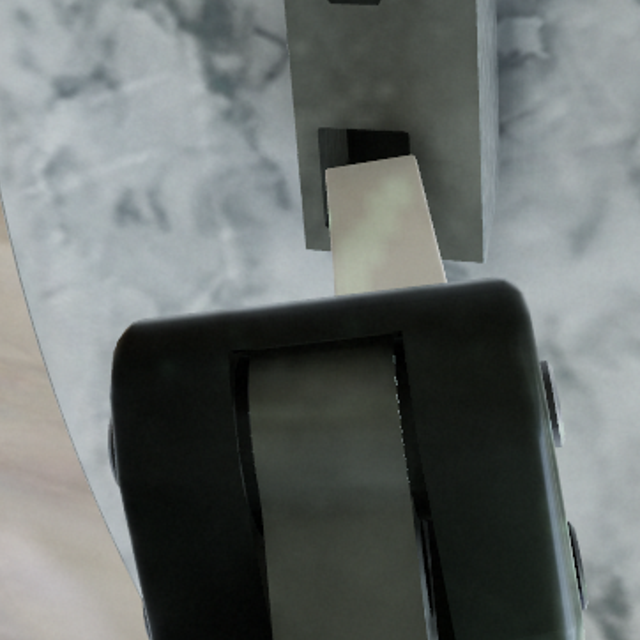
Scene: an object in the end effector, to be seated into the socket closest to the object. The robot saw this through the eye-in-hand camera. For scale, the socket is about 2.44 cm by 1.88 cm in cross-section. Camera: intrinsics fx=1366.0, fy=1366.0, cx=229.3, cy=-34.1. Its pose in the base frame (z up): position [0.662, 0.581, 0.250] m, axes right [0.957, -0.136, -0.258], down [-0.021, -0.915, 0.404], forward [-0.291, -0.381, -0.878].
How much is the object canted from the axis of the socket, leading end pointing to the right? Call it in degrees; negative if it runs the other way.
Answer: -9
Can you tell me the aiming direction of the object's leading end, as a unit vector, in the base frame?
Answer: [-0.24, -0.19, -0.95]
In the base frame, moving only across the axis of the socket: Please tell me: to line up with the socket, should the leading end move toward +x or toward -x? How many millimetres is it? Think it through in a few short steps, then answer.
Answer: Move to the right ≈ -4.6 mm, along [0.94, -0.33, 0.00]
Move further from the camera ≈ 0.0 mm, along [-0.33, -0.94, 0.00]
x: -4.6 × 0.94 + 0.0 × -0.33 = -4.3 mm
Answer: 4.3 mm -x
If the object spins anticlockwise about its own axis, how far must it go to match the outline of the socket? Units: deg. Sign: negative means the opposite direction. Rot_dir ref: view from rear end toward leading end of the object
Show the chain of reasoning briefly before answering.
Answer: Across its leading end, its midline runs from [334, 222] to [424, 208]
Matched to the socket, that would run from [334, 217] to [424, 213]
So it's rolled about 7° anticlockwise
Answer: -7
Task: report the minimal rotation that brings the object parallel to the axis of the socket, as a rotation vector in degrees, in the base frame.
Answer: [11, -14, 0]
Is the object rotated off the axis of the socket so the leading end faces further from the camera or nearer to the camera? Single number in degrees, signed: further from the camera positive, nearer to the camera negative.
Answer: 15
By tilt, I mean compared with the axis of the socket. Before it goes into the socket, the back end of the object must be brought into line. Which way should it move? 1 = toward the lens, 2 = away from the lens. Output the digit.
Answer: 2
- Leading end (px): [379, 215]
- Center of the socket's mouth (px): [366, 180]
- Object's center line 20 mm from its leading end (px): [386, 257]
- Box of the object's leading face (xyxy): [324, 152, 433, 277]
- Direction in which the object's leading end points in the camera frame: [0.04, -0.21, 0.98]
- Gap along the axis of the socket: 10.2 mm
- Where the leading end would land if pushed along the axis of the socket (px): [387, 187]
